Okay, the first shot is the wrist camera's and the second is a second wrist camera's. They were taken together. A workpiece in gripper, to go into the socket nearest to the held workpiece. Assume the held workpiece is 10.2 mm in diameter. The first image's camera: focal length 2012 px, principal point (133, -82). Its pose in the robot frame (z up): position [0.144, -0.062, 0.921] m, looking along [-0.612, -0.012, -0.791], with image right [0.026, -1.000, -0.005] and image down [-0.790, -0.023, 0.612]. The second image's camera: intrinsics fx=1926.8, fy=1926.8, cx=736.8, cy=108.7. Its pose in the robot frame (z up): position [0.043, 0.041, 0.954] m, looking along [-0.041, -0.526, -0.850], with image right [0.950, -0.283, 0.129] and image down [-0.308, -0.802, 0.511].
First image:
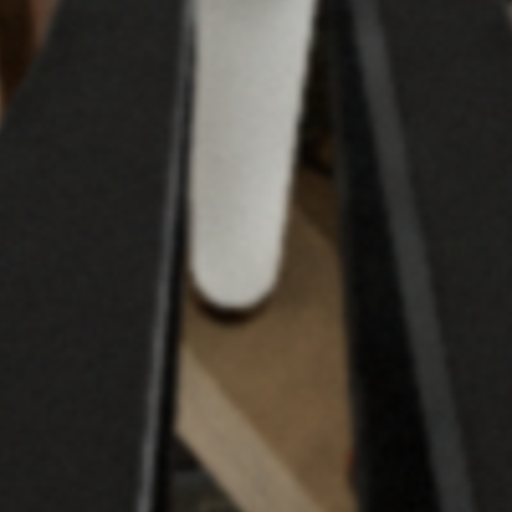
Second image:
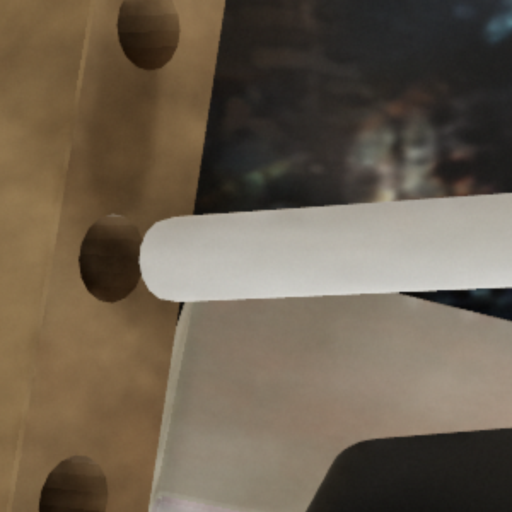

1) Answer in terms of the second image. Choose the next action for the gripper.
Tilt the workpiece's back end 4° down in the image, pivoting on its leading end. Then slide it straight in.
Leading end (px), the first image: (234, 267)
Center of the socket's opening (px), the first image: (231, 282)
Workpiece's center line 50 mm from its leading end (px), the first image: (243, 133)
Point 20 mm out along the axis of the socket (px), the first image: (242, 246)
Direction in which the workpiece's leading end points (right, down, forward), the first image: [0.03, 0.42, 0.91]
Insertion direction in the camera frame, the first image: [-0.02, 0.38, 0.93]
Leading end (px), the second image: (168, 259)
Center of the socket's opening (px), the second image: (112, 258)
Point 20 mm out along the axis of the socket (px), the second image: (235, 262)
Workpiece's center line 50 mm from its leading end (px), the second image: (509, 240)
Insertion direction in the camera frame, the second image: [-0.89, 0.01, 0.46]
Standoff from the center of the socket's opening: 9.5 mm
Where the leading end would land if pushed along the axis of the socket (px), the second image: (111, 257)
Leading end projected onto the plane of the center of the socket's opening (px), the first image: (229, 283)
